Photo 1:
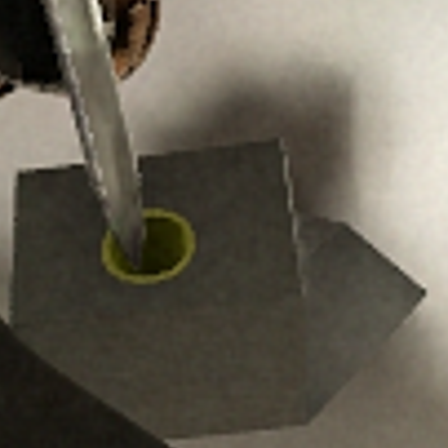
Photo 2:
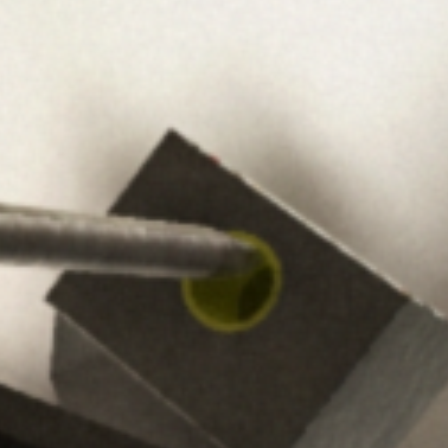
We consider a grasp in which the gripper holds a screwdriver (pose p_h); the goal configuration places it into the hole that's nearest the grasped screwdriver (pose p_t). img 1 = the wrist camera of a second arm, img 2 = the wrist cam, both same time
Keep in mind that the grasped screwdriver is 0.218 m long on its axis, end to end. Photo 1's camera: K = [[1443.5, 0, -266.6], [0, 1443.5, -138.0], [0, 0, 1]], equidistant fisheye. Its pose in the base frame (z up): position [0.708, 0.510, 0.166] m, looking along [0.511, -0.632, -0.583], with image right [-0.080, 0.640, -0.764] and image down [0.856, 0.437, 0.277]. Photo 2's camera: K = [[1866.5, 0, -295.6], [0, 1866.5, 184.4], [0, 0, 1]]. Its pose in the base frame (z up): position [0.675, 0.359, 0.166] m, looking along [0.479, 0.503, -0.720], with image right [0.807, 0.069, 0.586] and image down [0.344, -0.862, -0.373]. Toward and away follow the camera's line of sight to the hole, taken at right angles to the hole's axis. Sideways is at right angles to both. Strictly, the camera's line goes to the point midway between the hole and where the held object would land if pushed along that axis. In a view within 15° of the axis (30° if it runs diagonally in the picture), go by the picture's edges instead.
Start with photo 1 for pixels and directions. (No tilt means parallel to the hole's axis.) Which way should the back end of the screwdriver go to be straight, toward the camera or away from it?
Toward the camera, by 10°.
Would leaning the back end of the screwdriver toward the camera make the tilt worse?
No
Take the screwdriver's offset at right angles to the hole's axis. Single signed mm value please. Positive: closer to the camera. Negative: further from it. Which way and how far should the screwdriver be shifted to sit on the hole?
-3.8
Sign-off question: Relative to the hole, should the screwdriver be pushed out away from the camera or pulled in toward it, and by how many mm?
Out away from the camera, 3.8 mm
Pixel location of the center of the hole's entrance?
[148, 245]
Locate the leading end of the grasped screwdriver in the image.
[136, 269]
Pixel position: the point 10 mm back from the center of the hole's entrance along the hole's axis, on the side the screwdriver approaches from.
[139, 190]
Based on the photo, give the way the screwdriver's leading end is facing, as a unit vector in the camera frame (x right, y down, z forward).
[0.32, 0.88, 0.35]
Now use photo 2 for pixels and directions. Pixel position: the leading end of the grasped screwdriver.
[260, 258]
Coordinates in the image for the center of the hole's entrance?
[231, 281]
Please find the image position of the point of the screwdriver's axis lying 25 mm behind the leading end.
[159, 249]
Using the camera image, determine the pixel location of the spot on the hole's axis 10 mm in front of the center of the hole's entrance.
[196, 262]
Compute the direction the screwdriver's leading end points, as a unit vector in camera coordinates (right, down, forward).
[0.63, 0.07, 0.77]
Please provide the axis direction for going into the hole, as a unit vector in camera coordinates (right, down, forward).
[0.59, 0.24, 0.77]
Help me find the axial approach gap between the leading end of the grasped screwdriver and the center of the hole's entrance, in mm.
0.7
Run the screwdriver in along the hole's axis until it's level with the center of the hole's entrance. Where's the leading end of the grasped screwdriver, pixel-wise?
[262, 259]
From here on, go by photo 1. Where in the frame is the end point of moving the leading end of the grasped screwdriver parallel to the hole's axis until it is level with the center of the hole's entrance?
[137, 272]
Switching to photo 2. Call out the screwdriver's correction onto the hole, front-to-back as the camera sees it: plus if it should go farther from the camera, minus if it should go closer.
+1.9 mm
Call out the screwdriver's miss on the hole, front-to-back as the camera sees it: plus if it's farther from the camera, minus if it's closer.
-1.9 mm
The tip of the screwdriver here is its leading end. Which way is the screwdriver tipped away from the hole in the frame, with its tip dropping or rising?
rising
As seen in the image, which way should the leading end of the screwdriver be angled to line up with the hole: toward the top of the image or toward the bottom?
bottom
